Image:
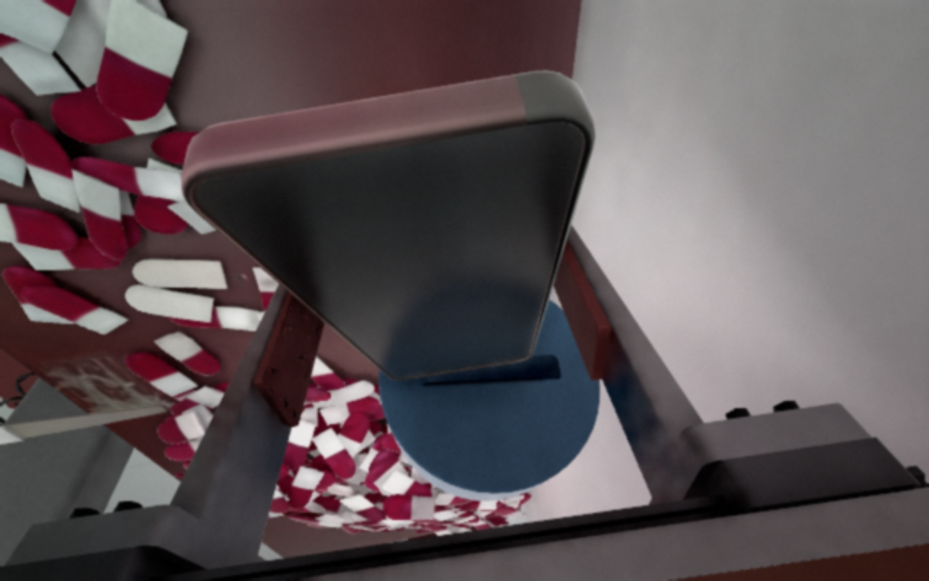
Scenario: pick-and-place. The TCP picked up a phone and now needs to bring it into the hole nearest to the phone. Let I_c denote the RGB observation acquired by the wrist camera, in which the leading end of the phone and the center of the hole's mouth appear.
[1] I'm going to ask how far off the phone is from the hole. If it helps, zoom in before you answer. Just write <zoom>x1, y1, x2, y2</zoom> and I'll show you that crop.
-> <zoom>210, 0, 720, 510</zoom>
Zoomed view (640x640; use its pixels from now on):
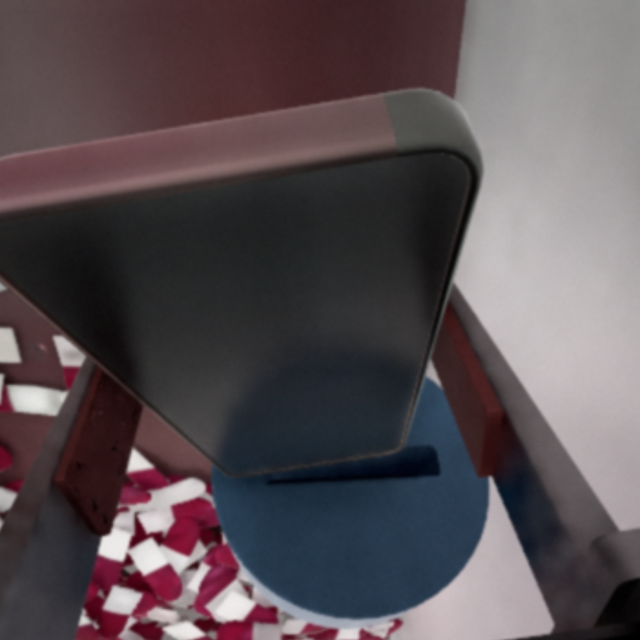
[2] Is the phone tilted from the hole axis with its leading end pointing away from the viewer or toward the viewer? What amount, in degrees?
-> Away, 9°
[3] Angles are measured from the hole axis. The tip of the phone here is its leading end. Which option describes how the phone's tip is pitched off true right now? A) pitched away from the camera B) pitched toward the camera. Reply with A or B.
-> A
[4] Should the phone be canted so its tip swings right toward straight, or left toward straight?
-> Left
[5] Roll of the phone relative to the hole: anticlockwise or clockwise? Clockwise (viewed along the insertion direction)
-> Anticlockwise
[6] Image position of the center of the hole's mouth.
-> [351, 464]
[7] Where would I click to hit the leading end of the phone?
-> [314, 453]
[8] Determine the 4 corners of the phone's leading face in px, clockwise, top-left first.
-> [237, 451], [388, 428], [393, 454], [239, 478]
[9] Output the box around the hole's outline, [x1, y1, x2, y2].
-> [261, 445, 441, 484]
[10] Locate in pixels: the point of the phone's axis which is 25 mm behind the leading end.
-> [309, 437]
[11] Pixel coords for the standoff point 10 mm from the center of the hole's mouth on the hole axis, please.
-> [353, 456]
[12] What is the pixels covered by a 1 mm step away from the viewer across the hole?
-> 2.1
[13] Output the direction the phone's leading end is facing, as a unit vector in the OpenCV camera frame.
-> [0.08, 0.42, 0.90]
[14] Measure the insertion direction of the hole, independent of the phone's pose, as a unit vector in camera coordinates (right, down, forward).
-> [-0.04, 0.54, 0.84]
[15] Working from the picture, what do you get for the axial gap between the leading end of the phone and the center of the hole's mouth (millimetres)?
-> 6.5 mm
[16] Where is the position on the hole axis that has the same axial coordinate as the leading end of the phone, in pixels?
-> [352, 458]
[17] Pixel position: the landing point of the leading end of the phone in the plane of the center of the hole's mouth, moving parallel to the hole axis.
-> [314, 458]
